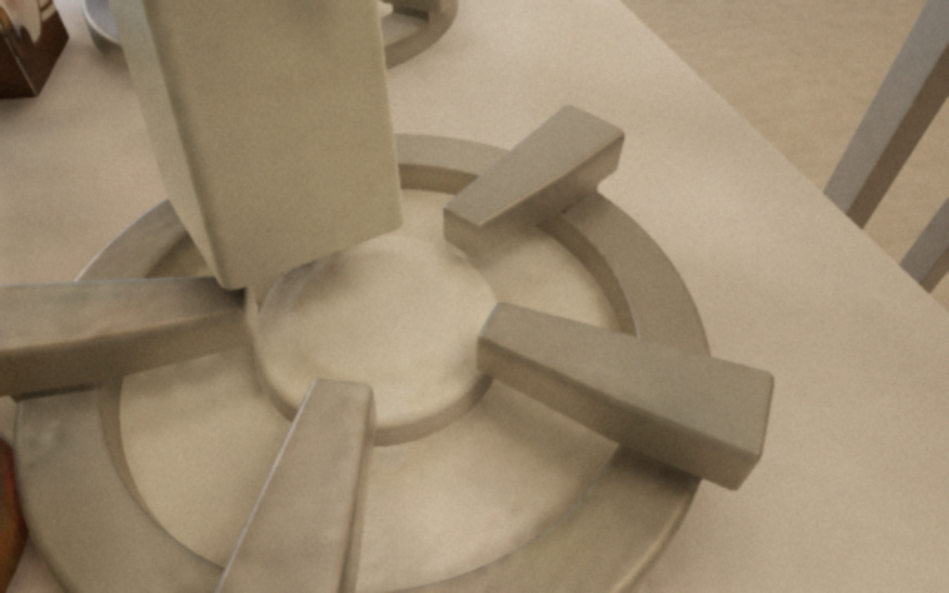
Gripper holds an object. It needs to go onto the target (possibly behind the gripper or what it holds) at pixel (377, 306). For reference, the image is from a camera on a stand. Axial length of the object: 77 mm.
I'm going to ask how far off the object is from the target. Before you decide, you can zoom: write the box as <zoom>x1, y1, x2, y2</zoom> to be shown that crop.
<zoom>30, 20, 600, 590</zoom>
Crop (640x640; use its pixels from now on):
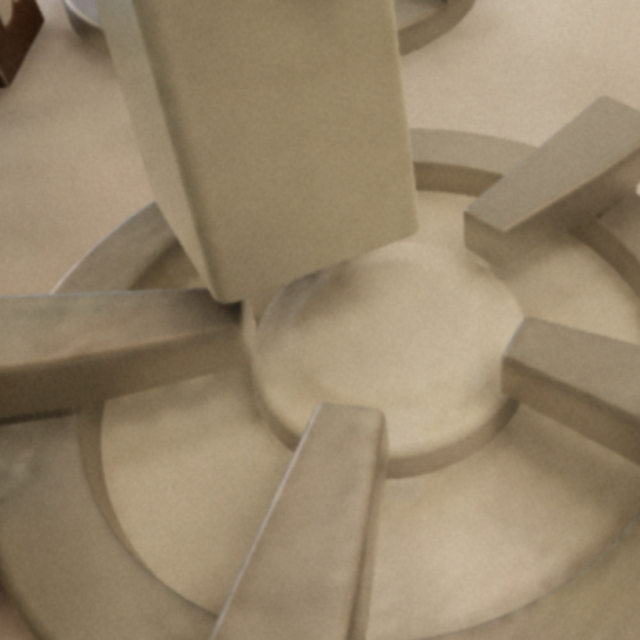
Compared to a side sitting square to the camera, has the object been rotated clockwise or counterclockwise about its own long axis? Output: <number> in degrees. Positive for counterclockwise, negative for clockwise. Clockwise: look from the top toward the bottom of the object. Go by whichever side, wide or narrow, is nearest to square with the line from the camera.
16
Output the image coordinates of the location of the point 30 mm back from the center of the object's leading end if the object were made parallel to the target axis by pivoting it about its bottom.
(241, 39)
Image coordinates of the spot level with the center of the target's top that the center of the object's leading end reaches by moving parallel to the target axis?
(302, 281)
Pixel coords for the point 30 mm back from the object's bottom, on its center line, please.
(247, 31)
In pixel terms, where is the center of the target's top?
(390, 322)
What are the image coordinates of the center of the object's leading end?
(285, 212)
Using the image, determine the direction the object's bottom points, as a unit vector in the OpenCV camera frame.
[-0.03, 0.72, 0.69]
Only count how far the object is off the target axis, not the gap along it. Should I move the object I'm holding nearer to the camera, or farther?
I should move it nearer.
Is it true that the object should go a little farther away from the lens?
No
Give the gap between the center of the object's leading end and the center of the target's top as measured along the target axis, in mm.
16 mm
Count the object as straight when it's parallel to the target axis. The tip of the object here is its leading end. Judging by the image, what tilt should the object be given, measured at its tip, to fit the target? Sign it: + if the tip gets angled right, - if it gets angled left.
2°
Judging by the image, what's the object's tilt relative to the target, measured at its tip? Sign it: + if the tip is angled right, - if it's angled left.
-2°
